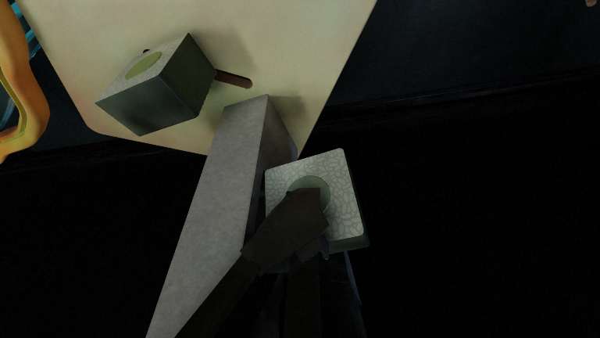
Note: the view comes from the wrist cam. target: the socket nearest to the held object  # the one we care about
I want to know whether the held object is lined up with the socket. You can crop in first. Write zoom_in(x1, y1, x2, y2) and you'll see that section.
zoom_in(220, 100, 420, 300)
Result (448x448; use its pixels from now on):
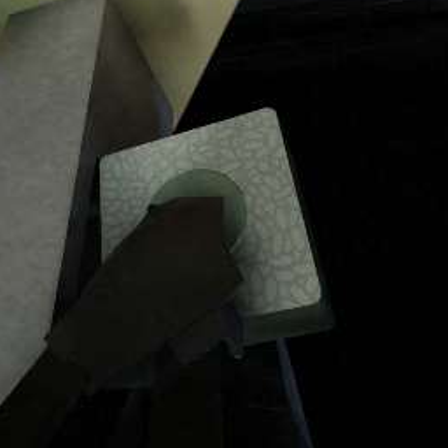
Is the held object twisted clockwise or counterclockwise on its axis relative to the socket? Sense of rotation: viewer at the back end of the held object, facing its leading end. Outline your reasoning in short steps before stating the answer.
Across its leading end, its midline runs from [120, 179] to [129, 355]
Matched to the socket, that would run from [125, 184] to [124, 352]
So it's rolled about 7° counterclockwise
So: counterclockwise
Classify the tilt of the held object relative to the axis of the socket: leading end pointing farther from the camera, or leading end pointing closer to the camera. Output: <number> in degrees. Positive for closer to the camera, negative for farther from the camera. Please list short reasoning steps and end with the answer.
If it were straight, the held object would be seen about 66° from end-on
It's seen about 67° from end-on
Its back end leans 67 - 66 = 1° farther from the camera, so its leading end points closer to the camera
So: 1
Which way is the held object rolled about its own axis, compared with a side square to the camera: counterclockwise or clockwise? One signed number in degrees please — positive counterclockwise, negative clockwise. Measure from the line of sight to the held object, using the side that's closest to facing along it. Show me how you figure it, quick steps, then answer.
Across its leading end, its midline runs from [120, 179] to [129, 355]
Square to the camera, that would run from [106, 170] to [145, 352]
So it's rolled about 23° clockwise
So: -23
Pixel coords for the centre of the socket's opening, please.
[110, 262]
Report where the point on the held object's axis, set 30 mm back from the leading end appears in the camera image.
[268, 224]
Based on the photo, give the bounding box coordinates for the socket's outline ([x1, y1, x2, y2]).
[69, 155, 138, 375]
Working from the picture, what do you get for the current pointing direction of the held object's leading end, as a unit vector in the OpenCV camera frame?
[-0.93, 0.27, 0.24]
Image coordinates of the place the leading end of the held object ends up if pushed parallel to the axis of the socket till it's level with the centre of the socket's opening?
[109, 261]
